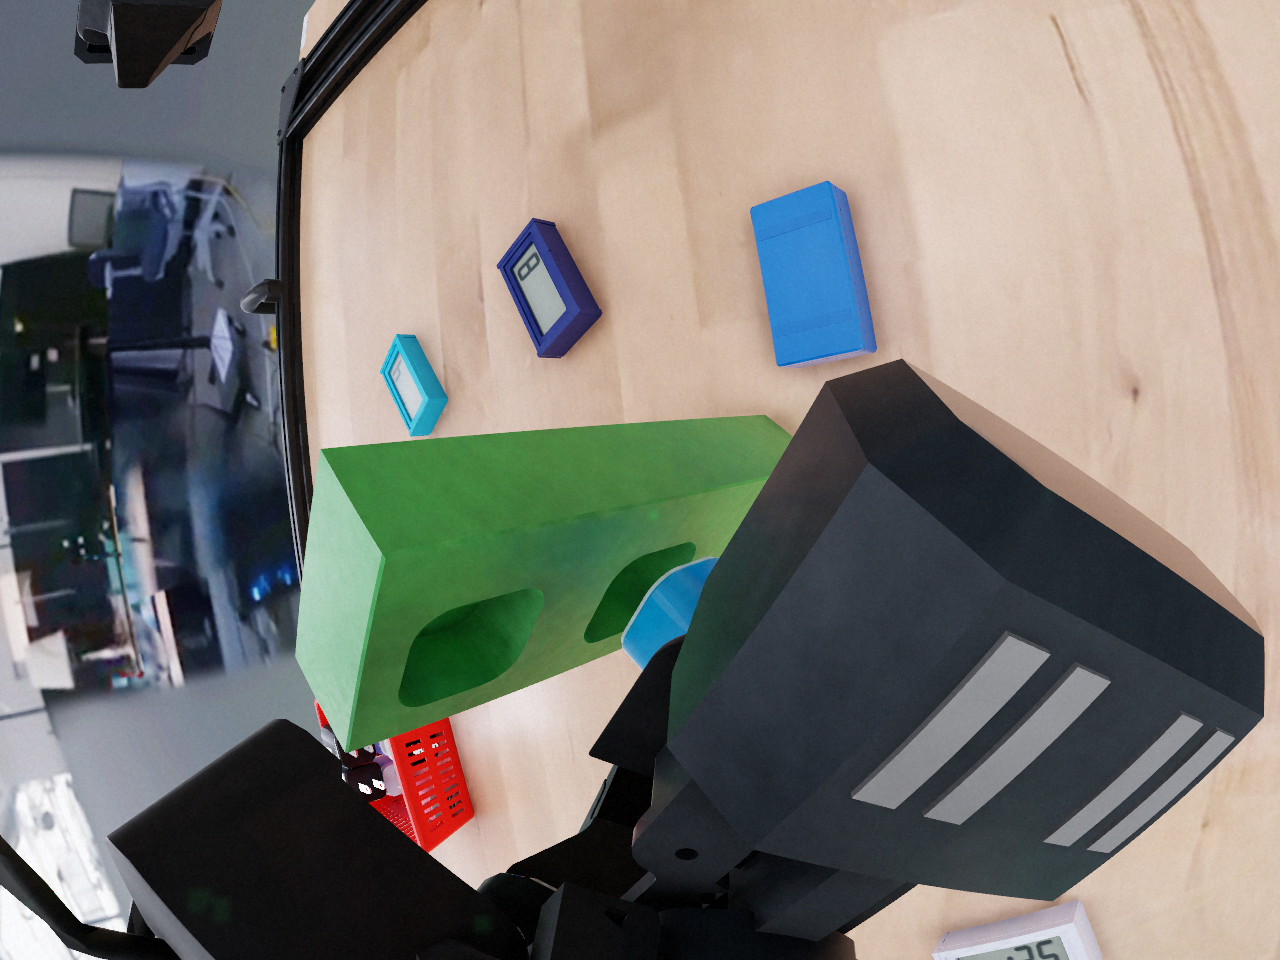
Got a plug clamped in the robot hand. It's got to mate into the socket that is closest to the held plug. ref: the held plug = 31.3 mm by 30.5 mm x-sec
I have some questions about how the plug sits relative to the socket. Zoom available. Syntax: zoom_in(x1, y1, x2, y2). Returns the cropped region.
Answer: zoom_in(490, 470, 800, 780)
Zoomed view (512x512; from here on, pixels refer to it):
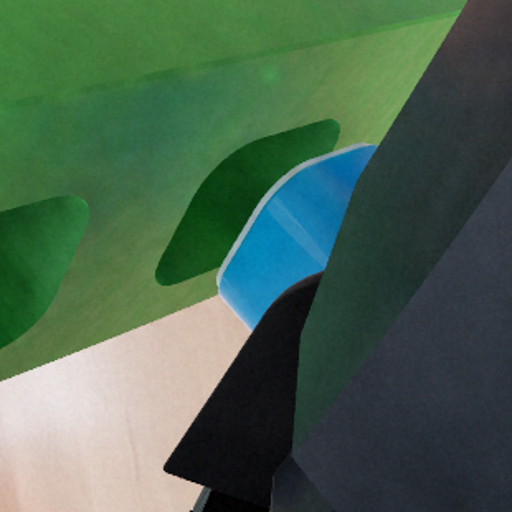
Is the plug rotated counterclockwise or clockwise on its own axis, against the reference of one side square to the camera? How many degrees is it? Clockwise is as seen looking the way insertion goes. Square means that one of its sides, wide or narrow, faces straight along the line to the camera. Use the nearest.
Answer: Counterclockwise, 36°
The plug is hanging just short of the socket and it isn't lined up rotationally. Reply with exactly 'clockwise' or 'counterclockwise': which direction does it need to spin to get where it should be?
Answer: counterclockwise
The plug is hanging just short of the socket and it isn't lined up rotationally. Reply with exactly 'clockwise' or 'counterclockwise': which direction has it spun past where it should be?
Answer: clockwise
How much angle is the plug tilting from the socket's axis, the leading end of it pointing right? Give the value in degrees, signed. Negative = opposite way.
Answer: -1
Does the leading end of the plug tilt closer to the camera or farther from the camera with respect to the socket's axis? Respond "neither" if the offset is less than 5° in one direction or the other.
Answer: neither
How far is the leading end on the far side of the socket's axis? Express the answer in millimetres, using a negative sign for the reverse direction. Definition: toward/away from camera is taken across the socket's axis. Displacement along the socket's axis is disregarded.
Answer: -11.7
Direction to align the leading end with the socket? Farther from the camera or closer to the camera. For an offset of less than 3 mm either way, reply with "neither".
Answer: Farther
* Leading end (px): (290, 211)
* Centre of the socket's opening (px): (249, 203)
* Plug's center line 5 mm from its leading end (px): (311, 231)
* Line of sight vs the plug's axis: 71°
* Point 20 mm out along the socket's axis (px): (325, 282)
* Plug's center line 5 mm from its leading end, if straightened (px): (310, 232)
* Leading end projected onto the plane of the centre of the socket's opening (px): (249, 168)
